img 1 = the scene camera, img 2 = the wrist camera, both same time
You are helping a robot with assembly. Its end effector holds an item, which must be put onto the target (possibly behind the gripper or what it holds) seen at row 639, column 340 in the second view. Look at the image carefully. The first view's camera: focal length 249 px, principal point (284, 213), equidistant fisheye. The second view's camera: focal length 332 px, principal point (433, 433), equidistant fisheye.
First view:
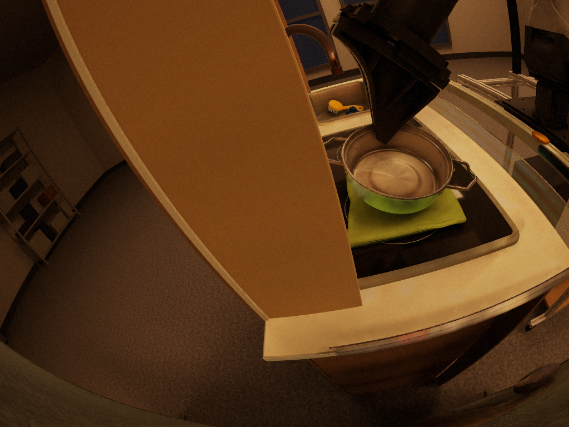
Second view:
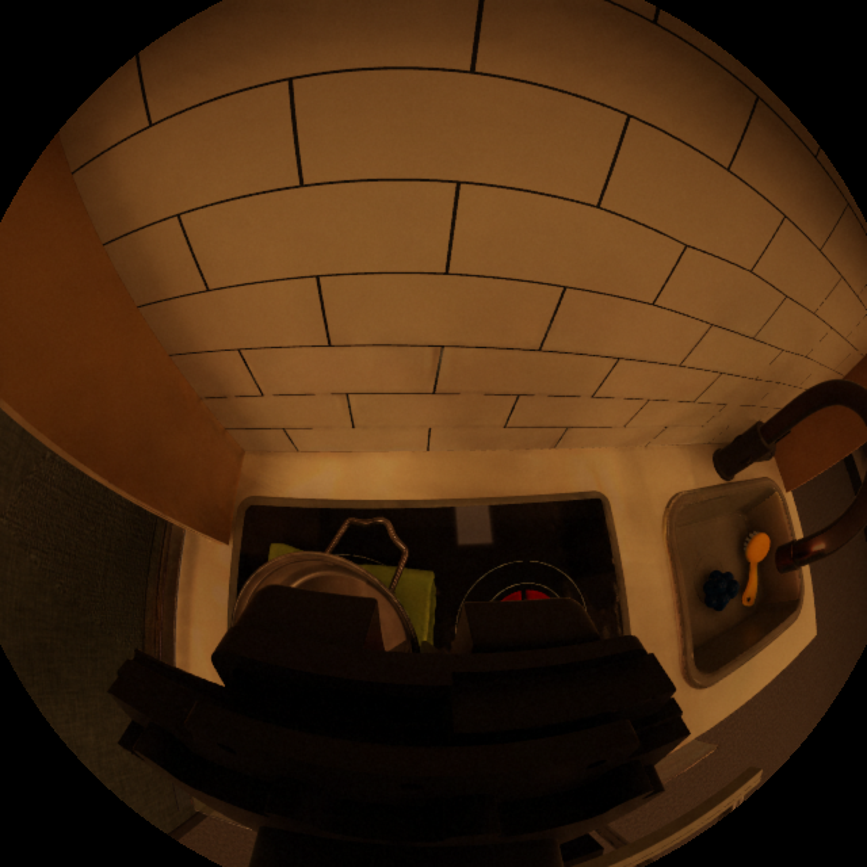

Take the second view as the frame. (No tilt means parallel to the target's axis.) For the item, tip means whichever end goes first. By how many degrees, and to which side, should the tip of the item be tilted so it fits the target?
11° to the left

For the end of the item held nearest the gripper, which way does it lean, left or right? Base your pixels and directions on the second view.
left

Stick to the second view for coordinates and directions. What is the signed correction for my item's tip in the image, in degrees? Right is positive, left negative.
-11°

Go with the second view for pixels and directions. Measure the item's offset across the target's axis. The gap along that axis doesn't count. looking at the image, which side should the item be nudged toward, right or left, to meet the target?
left

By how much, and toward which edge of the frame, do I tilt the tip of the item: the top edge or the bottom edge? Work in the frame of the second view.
8° toward the bottom edge

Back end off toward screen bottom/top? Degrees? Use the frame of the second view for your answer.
Toward screen bottom, 8°

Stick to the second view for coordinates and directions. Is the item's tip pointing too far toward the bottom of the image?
No
